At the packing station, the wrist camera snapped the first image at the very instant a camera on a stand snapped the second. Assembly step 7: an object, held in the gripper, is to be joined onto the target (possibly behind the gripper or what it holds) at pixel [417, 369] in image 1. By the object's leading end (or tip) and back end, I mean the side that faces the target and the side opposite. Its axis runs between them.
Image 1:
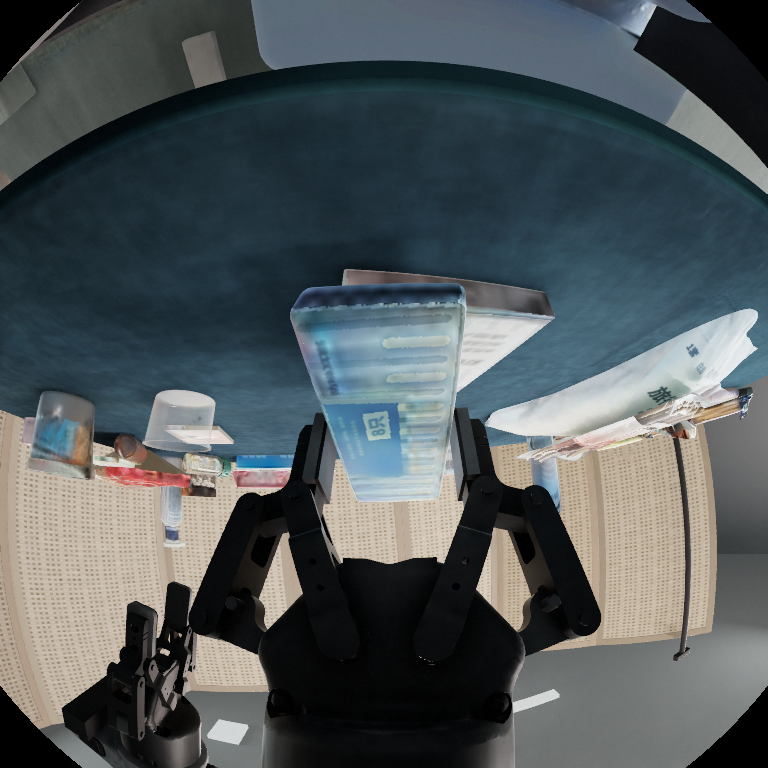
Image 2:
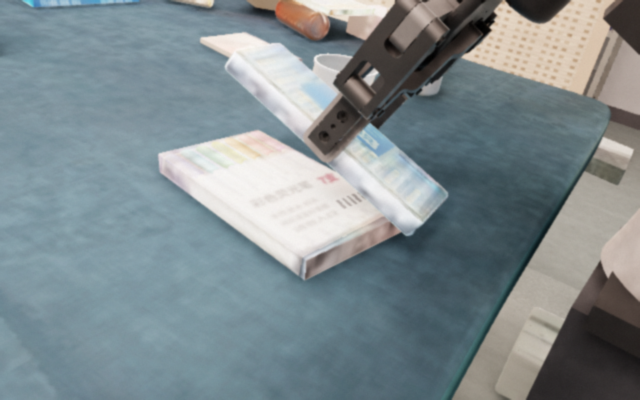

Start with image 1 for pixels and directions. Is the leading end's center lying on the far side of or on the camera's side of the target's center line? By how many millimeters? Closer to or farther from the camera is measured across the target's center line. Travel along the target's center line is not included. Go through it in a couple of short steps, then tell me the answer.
Image 1: leading end at (393, 417), target at (417, 369)
Image 2: leading end at (332, 141), target at (280, 182)
Let g be the gap along the axis, d the offset away from image 1's camera, and s the offset to the right in image 1
s ≈ -14.7 mm
In image 1 it looks 21.2 mm out along the axis: 0.94 g + 0.35 d + 0.01 s = 21.2
In image 2 it looks 27.6 mm across the axis (right is positive): -0.91 d - 0.41 s = 27.6
Solving: g = 31.5 mm, d = -23.7 mm
=> 23.7 mm to the camera's side
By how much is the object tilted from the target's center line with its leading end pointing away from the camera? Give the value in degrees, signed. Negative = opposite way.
24
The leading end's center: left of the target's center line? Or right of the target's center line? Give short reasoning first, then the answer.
Leading end at (393, 417), target at (417, 369)
Gap along the axis ≈ 31.7 mm
Pushed straight on, it lands at (388, 356)
Its miss has a component of 27.3 px left
Scale that way ≈ 1.86 px/mm
Offset = 27.3 / 1.86 = 14.7 mm
=> left
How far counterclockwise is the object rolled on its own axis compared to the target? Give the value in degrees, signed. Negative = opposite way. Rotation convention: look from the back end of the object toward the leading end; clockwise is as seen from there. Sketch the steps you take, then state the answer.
Across its leading end, its midline runs from (337, 419) to (450, 414)
Matched to the target, that would run from (336, 410) to (446, 423)
So it's rolled about 15° counterclockwise
=> 15
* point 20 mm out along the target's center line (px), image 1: (421, 403)
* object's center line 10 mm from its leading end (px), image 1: (393, 434)
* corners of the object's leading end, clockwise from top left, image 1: (300, 286), (465, 276), (440, 481), (358, 484)
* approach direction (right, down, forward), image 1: [-0.07, -0.94, 0.32]
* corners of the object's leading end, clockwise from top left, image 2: (221, 67), (268, 57), (435, 208), (409, 241)
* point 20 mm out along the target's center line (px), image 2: (284, 153)
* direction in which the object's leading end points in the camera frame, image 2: [-0.53, 0.66, 0.52]
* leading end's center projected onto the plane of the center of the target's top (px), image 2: (323, 186)
